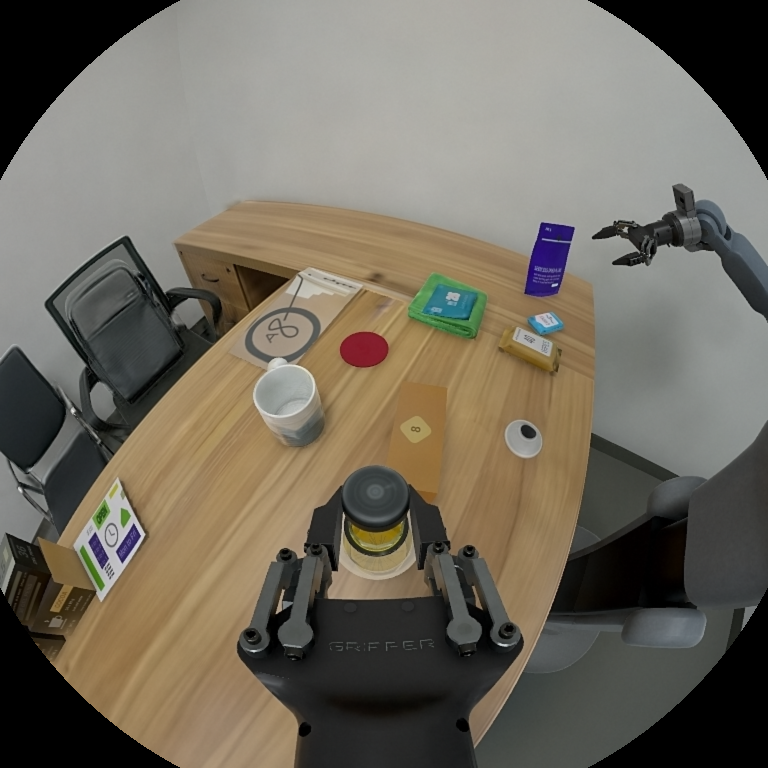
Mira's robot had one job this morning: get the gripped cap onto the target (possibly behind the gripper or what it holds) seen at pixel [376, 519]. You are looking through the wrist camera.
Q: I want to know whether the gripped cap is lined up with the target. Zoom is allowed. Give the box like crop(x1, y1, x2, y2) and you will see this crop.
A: crop(320, 410, 470, 560)
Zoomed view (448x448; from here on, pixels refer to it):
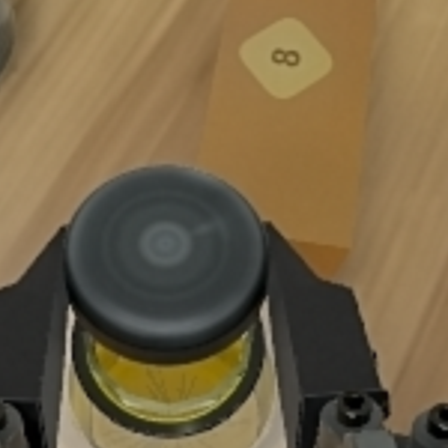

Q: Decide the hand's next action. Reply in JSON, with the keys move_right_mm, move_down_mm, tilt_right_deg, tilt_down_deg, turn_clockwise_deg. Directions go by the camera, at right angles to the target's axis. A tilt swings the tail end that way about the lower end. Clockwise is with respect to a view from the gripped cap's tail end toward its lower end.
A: {"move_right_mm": 0.4, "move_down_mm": 10.2, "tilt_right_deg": 0, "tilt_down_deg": 11, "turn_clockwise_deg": 0}
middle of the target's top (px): (168, 327)
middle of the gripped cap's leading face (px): (166, 274)
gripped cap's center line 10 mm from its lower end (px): (165, 251)
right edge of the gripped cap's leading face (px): (268, 273)
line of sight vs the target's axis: 11.1°
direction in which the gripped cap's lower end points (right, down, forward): [-0.01, 0.75, 0.66]

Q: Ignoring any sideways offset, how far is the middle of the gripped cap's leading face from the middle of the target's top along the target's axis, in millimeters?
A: Hard to tell from nearly end-on: probably 2 to 22 mm. A look from the side would settle it.
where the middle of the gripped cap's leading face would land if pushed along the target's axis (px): (166, 279)
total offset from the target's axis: 10.2 mm
